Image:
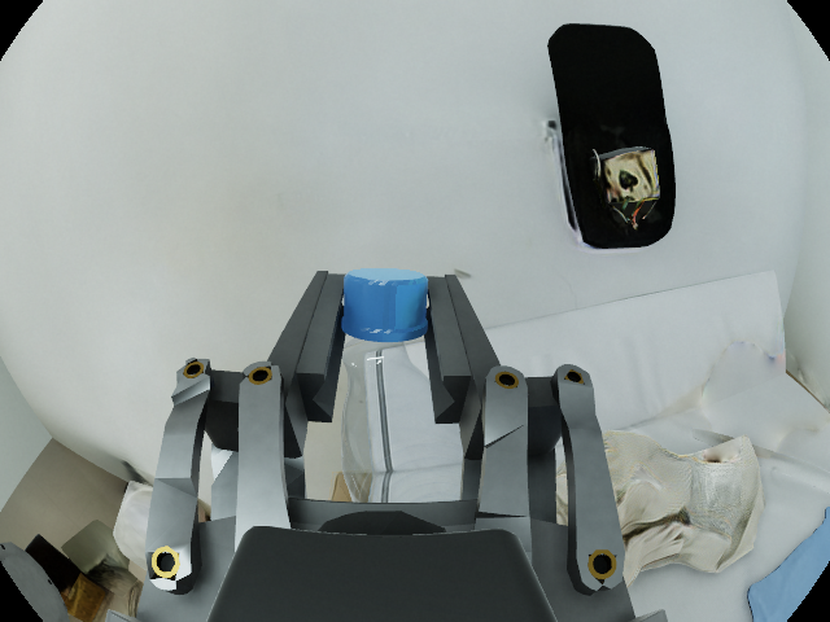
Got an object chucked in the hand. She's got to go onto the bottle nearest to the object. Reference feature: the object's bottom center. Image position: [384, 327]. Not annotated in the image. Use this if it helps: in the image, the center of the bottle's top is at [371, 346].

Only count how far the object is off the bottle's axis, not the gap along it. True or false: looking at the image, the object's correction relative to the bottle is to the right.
False
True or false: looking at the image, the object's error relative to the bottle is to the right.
True
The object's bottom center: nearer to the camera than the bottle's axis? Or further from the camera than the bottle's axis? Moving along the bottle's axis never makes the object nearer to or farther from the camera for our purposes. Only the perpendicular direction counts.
Nearer
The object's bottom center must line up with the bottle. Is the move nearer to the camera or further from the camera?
Further
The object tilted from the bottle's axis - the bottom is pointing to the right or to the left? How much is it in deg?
17° left
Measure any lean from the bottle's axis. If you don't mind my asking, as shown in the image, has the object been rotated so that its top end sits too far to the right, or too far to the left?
Its top end sits 17° too far to the right.
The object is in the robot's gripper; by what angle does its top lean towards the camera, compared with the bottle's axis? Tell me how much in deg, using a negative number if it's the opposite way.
-8
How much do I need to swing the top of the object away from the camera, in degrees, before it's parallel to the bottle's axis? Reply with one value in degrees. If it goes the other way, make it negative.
-8
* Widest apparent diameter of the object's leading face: 85 px
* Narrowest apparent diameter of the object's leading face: 27 px
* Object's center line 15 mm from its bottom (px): [385, 289]
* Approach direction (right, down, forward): [0.20, 0.87, 0.45]
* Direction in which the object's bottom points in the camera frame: [-0.05, 0.96, 0.26]
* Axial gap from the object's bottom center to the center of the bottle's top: 8.1 mm
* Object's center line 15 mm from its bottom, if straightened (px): [374, 292]
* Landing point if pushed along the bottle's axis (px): [389, 344]
